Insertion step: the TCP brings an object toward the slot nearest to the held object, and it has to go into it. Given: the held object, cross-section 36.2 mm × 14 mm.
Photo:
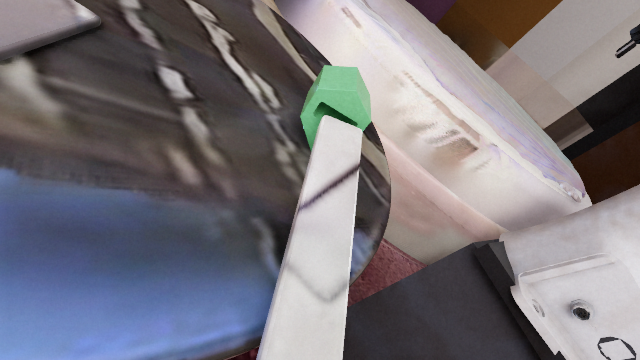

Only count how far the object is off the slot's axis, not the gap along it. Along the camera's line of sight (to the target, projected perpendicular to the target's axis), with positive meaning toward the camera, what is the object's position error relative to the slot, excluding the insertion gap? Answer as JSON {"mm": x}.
{"mm": -4.0}

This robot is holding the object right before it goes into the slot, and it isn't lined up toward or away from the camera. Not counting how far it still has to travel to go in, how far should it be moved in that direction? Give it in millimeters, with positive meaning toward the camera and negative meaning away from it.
+4.0 mm

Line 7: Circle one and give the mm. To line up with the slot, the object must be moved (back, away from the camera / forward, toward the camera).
Forward, toward the camera, 4.0 mm

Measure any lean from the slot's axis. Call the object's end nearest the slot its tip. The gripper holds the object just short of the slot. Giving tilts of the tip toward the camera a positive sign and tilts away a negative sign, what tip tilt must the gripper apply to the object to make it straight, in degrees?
-6°

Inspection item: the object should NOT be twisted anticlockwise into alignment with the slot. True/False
True

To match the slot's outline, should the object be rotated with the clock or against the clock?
with

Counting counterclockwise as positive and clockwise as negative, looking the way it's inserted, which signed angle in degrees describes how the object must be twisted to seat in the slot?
-10°

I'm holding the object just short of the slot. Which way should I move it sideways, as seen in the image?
Left.

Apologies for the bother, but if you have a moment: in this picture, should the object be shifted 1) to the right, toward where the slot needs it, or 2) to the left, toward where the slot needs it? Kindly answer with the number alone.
2

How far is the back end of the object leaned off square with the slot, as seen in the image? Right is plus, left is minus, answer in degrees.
-2°

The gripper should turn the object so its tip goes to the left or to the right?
So the tip goes to the left.
